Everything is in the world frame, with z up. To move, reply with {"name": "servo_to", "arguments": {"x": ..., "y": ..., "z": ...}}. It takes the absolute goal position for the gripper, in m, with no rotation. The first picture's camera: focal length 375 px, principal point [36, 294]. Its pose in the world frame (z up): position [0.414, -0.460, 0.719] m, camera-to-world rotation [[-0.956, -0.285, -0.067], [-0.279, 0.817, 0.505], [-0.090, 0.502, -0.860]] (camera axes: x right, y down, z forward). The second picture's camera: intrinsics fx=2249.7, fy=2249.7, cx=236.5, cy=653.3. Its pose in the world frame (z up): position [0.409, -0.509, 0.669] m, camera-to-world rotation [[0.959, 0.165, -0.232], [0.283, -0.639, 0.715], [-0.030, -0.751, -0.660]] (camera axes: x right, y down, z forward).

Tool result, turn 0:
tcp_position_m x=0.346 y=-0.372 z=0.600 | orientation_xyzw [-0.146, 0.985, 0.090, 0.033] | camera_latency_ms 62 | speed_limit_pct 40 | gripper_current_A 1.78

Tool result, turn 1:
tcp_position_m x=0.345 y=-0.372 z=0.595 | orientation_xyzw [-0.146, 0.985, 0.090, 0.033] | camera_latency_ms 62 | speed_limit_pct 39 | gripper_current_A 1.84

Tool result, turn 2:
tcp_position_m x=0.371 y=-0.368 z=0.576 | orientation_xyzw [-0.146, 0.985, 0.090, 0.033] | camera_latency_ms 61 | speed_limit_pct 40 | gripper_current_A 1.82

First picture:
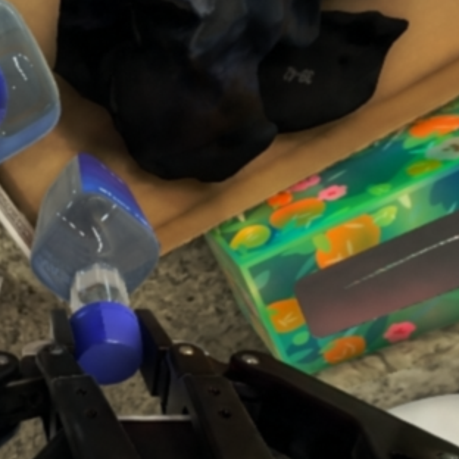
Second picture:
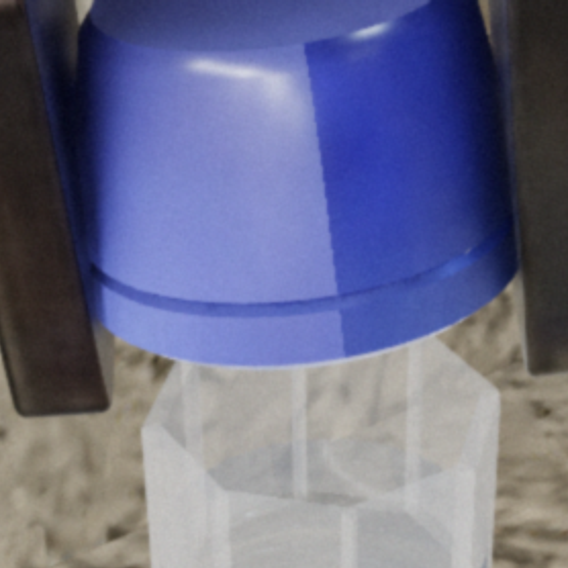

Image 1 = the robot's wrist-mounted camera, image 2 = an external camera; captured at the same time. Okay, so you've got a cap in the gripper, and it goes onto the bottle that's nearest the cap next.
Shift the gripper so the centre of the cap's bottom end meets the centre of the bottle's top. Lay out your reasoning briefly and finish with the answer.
Now at x=0.371 y=-0.368 z=0.576
Move by x=0.003 y=-0.007 z=-0.007
x: 0.371 + 0.003 = 0.374
y: -0.368 - 0.007 = -0.375
z: 0.576 - 0.007 = 0.569
=> {"name": "servo_to", "arguments": {"x": 0.374, "y": -0.375, "z": 0.569}}
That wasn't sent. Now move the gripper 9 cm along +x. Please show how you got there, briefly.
Now at x=0.371 y=-0.368 z=0.576
Move by x=0.090 y=0.000 z=0.000
x: 0.371 + 0.090 = 0.461
y: -0.368 + 0.000 = -0.368
z: 0.576 + 0.000 = 0.576
=> {"name": "servo_to", "arguments": {"x": 0.461, "y": -0.368, "z": 0.576}}
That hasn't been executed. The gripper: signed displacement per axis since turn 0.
x=0.025 y=0.004 z=-0.024
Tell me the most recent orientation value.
[-0.146, 0.985, 0.090, 0.033]
